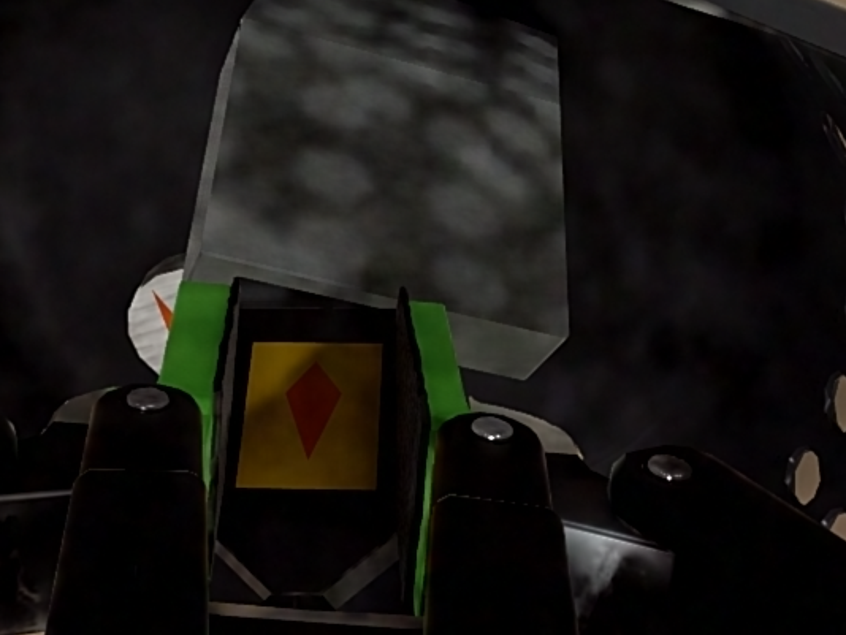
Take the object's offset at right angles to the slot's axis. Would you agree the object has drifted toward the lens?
Yes

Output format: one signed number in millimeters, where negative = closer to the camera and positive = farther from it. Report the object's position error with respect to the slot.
-14.3

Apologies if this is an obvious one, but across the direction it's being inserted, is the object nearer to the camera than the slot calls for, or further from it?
nearer

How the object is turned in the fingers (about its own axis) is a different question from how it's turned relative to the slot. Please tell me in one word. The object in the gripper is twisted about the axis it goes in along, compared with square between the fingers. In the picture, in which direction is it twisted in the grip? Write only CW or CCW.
CCW

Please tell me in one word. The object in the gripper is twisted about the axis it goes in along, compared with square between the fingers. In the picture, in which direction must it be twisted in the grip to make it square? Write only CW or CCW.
CW

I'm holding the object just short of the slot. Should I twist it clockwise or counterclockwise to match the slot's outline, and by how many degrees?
Clockwise, 22.4 degrees.

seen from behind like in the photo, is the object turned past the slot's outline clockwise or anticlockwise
anticlockwise

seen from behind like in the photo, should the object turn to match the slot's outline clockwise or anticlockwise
clockwise
